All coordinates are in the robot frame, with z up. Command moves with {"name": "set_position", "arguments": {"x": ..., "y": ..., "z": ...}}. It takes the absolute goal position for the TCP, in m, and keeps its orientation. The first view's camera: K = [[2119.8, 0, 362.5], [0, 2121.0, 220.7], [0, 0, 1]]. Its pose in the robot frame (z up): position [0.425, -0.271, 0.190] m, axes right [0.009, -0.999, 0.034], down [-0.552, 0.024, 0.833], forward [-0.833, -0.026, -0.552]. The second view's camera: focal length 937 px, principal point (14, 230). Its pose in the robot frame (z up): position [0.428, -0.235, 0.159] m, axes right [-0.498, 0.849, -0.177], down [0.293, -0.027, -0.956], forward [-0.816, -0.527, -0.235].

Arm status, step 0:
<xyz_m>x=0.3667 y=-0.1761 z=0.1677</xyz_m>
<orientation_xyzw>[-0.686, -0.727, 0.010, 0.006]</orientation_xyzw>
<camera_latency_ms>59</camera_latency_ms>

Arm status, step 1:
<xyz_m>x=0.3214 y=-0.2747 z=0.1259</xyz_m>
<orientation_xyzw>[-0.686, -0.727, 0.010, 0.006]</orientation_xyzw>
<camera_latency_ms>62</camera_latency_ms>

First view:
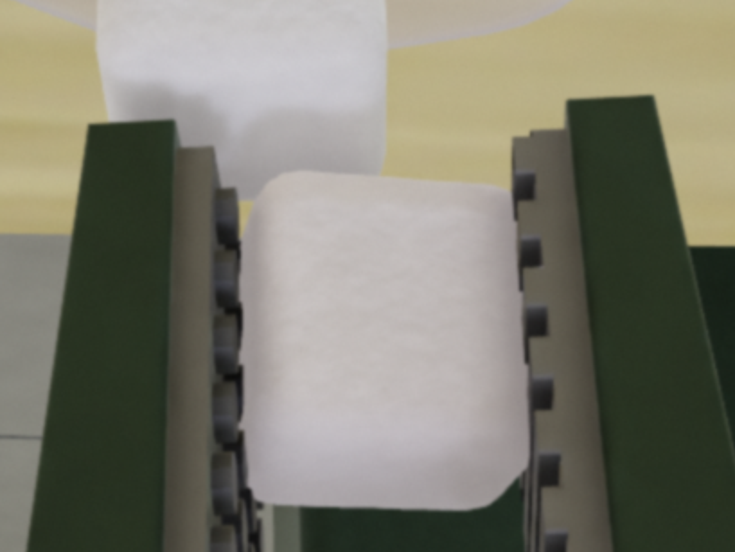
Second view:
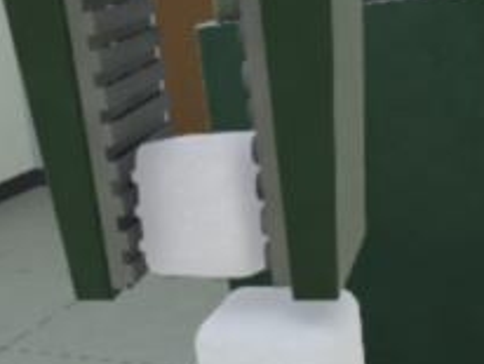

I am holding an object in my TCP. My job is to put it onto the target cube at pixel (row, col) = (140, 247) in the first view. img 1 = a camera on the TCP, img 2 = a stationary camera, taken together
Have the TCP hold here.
{"name": "set_position", "arguments": {"x": 0.3214, "y": -0.2747, "z": 0.1259}}

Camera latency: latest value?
62 ms

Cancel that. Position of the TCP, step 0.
x=0.3667 y=-0.1761 z=0.1677
